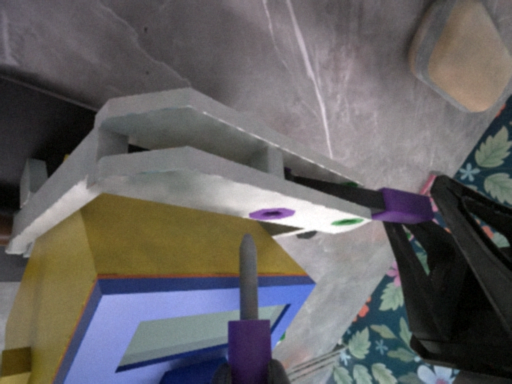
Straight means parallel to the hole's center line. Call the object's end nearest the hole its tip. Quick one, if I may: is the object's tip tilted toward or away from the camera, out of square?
Away
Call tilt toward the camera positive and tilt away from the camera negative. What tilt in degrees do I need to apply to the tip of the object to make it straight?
+6°
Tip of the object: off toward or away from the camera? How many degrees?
Away, 6°
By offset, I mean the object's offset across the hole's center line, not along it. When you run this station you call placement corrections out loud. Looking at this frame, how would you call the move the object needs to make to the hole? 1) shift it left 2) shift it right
2
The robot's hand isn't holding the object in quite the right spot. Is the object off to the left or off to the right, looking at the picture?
It's off to the left.
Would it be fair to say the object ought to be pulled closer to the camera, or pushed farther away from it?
pushed
